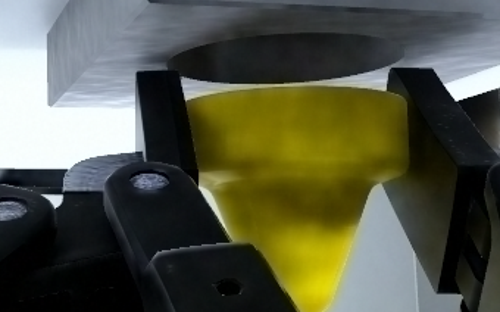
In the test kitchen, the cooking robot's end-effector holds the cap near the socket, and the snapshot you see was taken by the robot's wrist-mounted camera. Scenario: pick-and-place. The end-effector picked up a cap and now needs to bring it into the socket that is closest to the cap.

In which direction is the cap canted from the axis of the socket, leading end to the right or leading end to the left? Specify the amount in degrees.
right, 0.7°
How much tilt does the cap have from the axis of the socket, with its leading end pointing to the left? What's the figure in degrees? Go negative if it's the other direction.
-0.7
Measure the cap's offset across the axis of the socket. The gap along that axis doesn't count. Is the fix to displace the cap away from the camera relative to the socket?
Yes
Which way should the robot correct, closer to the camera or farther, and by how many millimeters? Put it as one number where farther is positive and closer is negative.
+2.0 mm
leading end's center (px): [287, 107]
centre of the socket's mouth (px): [284, 61]
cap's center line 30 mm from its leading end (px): [293, 289]
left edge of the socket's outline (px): [167, 68]
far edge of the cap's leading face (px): [288, 124]
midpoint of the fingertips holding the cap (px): [277, 118]
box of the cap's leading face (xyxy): [172, 85, 406, 124]
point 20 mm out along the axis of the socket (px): [289, 178]
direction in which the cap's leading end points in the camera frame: [-0.01, -0.99, 0.13]
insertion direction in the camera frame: [-0.02, -0.99, 0.13]
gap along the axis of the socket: 8.2 mm
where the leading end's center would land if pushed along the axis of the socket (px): [285, 59]
